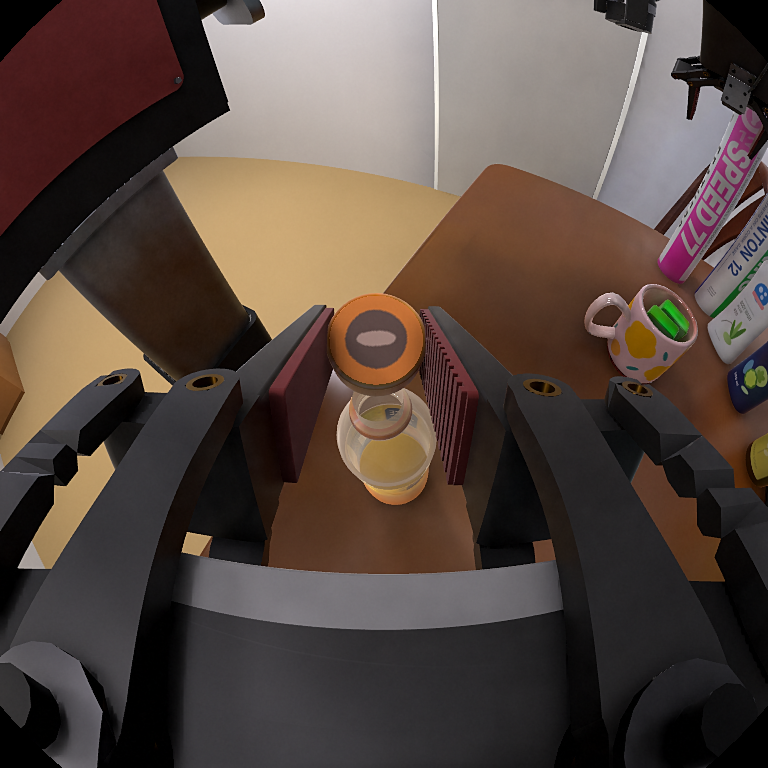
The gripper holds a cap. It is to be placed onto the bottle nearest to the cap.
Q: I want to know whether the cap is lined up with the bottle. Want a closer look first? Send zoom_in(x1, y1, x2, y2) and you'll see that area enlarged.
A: zoom_in(210, 230, 490, 510)
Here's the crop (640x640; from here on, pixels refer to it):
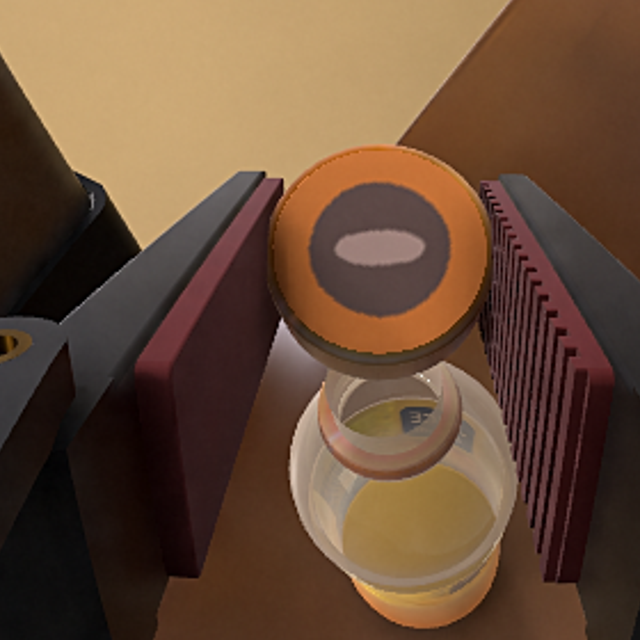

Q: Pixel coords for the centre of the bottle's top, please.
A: [387, 401]

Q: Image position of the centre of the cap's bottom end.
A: [380, 274]

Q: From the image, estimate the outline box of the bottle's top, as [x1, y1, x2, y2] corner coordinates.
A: [318, 338, 458, 468]

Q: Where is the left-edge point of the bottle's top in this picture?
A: [317, 416]

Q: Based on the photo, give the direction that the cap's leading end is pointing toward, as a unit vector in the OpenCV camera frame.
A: [-0.02, 0.17, 0.98]

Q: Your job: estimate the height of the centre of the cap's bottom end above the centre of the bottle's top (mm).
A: 67.8

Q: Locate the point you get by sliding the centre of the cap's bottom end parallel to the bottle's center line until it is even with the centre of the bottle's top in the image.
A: [408, 430]

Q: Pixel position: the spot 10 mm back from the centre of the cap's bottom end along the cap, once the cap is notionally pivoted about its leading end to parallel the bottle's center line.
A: [373, 237]

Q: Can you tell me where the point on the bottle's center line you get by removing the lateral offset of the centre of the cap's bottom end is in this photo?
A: [350, 236]

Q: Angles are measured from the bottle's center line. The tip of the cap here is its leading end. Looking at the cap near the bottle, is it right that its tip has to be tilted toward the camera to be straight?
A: Yes

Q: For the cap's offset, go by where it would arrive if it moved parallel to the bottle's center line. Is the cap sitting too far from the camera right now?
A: No

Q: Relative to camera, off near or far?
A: Near

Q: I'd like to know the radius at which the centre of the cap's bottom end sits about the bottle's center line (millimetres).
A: 8.7
